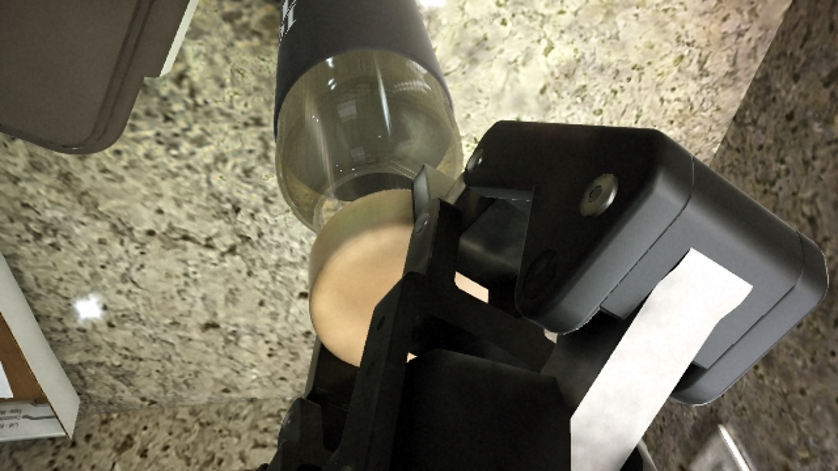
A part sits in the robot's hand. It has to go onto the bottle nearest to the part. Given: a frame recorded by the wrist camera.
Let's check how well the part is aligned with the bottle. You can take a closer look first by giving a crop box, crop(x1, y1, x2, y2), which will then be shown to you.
crop(220, 120, 470, 370)
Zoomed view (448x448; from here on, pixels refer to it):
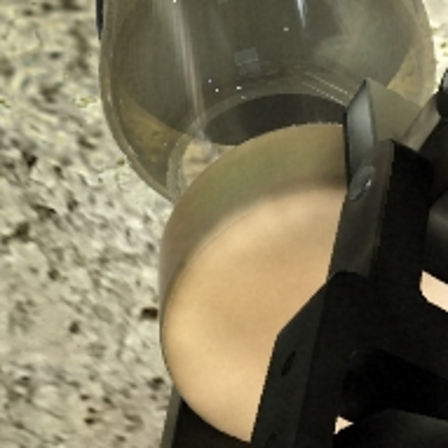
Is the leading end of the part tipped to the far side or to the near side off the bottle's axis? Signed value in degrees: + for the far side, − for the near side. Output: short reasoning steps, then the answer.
Leading end at (309, 255)
10 mm back along its center line: (319, 290)
If it were straight, that would be at (317, 300)
The difference has a component of 8.5 px to the near side
At about 4.24 px/mm, that's 8.5 / 4.24 = 2.0 mm
Its back end leans asin(2.0 / 10) = 12° that way, so its leading end points to the far side
=> 12
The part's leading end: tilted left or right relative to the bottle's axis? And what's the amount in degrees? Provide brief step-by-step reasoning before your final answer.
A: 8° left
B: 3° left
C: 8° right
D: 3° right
Leading end at (309, 255)
10 mm back along its center line: (319, 290)
If it were straight, that would be at (317, 300)
The difference has a component of 3.8 px right
At about 6.32 px/mm, that's 3.8 / 6.32 = 0.6 mm
Its back end leans asin(0.6 / 10) = 3° that way, so its leading end points left
=> B
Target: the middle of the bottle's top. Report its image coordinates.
(283, 178)
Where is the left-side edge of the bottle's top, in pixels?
(167, 195)
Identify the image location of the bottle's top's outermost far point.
(296, 258)
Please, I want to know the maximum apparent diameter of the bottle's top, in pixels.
231 px
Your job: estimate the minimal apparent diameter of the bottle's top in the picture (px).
175 px
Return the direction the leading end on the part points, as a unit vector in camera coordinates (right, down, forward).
[-0.19, -0.50, 0.84]
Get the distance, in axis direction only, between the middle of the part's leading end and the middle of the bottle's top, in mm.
19.2 mm
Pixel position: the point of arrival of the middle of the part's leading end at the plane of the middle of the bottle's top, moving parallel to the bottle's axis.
(297, 180)
